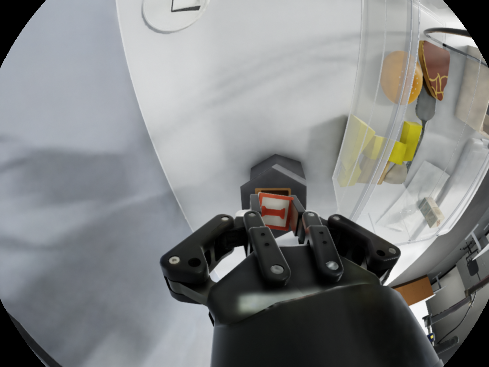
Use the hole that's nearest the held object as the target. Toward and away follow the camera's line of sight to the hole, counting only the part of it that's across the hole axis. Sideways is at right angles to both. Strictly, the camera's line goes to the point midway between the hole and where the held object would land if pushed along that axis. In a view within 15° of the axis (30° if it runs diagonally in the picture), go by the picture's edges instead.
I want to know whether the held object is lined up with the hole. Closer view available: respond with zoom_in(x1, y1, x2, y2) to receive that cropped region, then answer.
zoom_in(220, 150, 320, 250)
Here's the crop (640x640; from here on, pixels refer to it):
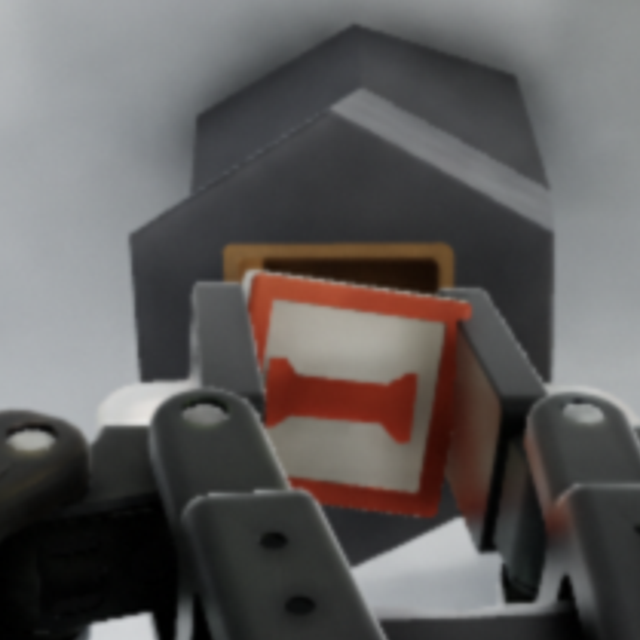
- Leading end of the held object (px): (324, 376)
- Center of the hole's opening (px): (338, 355)
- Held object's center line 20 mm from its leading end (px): (338, 387)
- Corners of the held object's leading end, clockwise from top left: (243, 268), (432, 295), (404, 480), (215, 455)
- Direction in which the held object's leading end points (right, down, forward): [0.04, 0.06, 1.00]
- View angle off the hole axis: 20°
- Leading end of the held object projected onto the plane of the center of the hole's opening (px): (335, 355)
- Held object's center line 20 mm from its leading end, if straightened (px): (300, 420)

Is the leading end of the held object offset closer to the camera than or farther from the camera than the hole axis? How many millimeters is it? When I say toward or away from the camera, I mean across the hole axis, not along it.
0 mm

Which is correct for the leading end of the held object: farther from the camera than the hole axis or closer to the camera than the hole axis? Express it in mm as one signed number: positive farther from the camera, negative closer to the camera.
0

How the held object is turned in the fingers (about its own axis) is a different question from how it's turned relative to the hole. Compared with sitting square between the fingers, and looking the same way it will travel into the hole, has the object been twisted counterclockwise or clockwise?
clockwise

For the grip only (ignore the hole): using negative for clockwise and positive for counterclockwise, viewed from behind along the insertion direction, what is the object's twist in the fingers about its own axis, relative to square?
-7°

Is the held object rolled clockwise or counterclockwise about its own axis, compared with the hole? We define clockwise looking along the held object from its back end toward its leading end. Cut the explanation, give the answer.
Clockwise

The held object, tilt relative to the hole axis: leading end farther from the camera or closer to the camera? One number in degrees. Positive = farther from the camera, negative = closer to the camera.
20

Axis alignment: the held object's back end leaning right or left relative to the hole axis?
Right

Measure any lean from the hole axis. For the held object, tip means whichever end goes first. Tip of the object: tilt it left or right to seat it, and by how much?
Right by 7°
